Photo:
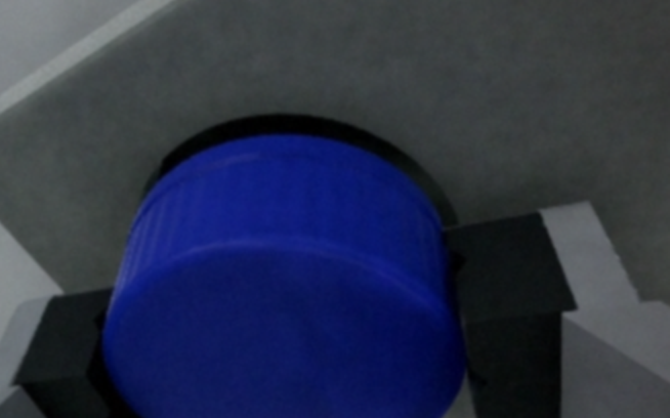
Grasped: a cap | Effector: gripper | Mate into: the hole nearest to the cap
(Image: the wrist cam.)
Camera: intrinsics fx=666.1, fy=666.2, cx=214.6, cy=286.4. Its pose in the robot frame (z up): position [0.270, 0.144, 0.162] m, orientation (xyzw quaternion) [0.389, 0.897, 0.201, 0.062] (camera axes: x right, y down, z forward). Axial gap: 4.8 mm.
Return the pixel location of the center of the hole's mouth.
(290, 264)
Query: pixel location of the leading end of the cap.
(284, 270)
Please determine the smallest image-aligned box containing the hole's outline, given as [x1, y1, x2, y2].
[134, 113, 464, 374]
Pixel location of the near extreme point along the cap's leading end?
(319, 134)
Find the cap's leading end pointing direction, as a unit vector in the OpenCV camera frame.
[0.13, -0.69, 0.72]
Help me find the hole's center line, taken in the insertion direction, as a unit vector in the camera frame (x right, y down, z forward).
[0.24, -0.65, 0.72]
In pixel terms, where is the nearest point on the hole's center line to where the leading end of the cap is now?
(284, 286)
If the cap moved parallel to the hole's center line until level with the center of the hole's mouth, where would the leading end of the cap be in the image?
(290, 247)
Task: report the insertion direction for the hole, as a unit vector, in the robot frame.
[-0.41, 0.00, -0.91]
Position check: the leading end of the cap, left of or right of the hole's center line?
Left
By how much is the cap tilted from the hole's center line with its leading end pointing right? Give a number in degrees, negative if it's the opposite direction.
-7
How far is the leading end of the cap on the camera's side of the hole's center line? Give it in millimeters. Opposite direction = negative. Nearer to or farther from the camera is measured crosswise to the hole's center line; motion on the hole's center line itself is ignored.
2.8
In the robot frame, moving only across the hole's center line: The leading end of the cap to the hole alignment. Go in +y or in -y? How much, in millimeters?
2.1 mm +y
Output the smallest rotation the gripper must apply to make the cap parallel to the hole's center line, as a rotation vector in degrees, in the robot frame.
[6, 3, -3]
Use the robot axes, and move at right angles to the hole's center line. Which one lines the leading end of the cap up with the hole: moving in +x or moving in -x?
+x
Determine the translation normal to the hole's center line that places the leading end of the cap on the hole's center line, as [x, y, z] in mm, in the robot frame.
[1.7, 2.1, -0.8]
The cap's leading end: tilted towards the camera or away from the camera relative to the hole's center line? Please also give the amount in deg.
1° towards
